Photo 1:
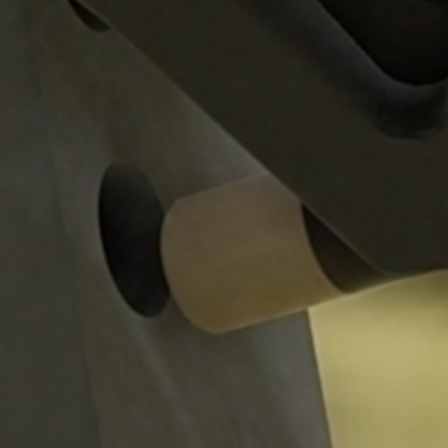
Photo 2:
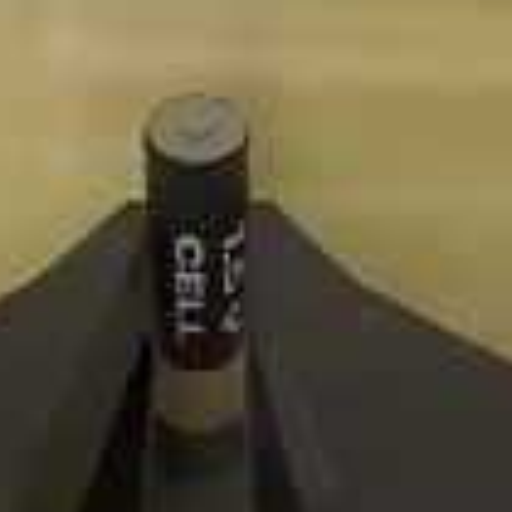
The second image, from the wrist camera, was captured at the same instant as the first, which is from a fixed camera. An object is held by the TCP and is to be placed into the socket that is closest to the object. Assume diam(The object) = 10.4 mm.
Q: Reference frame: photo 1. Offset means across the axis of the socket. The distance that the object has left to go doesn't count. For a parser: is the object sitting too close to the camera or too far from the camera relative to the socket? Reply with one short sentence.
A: It is too far from the camera.
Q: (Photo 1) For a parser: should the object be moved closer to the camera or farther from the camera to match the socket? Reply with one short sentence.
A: It should be moved closer to the camera.
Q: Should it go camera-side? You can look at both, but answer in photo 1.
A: Yes.
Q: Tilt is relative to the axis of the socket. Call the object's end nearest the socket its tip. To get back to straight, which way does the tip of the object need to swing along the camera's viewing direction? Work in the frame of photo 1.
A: Toward the camera
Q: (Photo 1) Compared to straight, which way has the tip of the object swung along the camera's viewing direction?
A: Away from the camera
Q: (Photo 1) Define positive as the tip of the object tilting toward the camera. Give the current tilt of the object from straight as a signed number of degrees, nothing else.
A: -2.4
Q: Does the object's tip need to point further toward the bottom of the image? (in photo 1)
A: No
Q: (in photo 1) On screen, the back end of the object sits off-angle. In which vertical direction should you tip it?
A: Down
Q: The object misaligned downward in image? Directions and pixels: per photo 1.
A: Yes
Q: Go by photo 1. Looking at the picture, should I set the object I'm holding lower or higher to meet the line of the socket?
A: higher
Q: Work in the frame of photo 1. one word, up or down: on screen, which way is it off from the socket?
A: down
